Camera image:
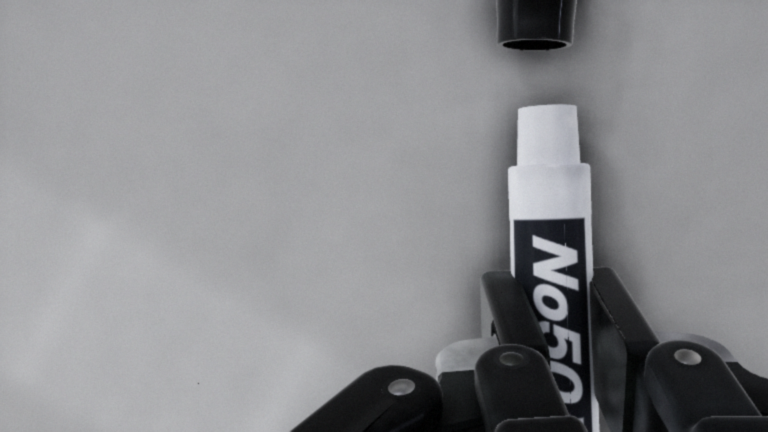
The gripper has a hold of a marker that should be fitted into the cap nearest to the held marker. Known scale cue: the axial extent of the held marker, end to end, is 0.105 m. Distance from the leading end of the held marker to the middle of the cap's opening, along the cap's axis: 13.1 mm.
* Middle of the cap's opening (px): (534, 45)
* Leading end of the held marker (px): (546, 108)
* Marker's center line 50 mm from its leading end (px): (553, 345)
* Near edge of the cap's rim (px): (534, 39)
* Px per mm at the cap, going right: 4.9
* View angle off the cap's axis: 81 degrees
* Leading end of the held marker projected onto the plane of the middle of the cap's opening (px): (549, 45)
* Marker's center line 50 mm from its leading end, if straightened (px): (537, 343)

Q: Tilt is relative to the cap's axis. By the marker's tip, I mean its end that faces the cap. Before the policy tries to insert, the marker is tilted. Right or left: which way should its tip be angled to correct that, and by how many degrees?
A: Right, 4 degrees

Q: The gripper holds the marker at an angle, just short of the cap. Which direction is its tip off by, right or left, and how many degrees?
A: Left, 4 degrees

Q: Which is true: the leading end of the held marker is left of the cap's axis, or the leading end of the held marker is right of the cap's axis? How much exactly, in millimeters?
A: Right, 3.1 mm

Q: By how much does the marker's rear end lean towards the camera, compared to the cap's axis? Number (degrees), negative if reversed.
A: +1
